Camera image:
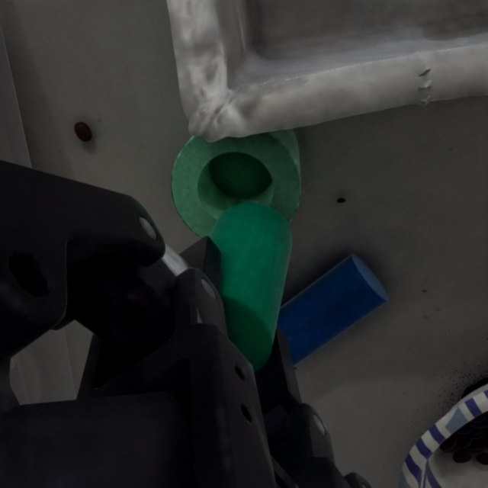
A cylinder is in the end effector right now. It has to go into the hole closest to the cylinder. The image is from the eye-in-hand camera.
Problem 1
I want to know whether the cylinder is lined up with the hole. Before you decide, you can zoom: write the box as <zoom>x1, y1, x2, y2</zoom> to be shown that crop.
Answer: <zoom>140, 80, 380, 320</zoom>
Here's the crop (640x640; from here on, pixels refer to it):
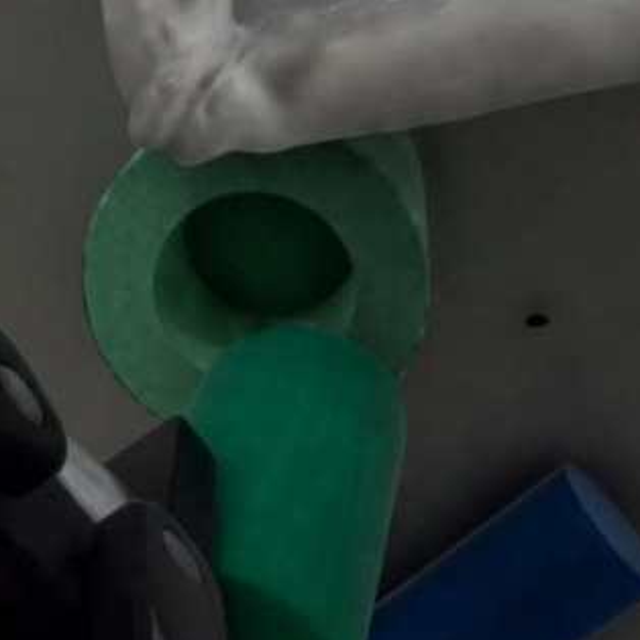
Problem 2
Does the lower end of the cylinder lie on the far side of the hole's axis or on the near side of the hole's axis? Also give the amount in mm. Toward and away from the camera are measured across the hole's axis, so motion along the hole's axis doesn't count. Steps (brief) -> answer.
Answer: Leading end at (299, 422), hole at (253, 291)
Gap along the axis ≈ 23.4 mm
Pushed straight in, it lands at (310, 362)
Its miss has a component of 56.1 px to the far side
Scale that way ≈ 6.36 px/mm
Offset = 56.1 / 6.36 = 8.8 mm
Answer: 8.8 mm to the far side
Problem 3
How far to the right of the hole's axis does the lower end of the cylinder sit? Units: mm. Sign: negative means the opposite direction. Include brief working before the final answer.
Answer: Leading end at (299, 422), hole at (253, 291)
Gap along the axis ≈ 23.4 mm
Pushed straight in, it lands at (310, 362)
Its miss has a component of 71.2 px right
Scale that way ≈ 6.75 px/mm
Offset = 71.2 / 6.75 = 10.5 mm
Answer: 10.5
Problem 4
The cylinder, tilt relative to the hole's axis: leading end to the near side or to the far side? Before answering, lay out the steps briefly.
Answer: Leading end at (299, 422)
50 mm back along its center line: (228, 634)
If it were straight, that would be at (267, 610)
The difference has a component of 33.6 px to the far side
At about 8.31 px/mm, that's 33.6 / 8.31 = 4.0 mm
Its back end leans asin(4.0 / 50) = 5° that way, so its leading end points to the near side
Answer: near side
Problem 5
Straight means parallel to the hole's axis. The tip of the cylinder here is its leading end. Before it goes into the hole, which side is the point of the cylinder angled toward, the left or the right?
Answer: It's angled toward the right.
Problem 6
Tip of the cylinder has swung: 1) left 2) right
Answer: 2
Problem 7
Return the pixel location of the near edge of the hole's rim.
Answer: (275, 193)
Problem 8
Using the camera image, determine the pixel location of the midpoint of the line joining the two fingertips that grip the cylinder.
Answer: (215, 598)
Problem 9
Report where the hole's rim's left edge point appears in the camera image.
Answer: (154, 267)
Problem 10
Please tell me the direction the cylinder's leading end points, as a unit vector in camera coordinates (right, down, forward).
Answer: [0.16, -0.45, 0.88]
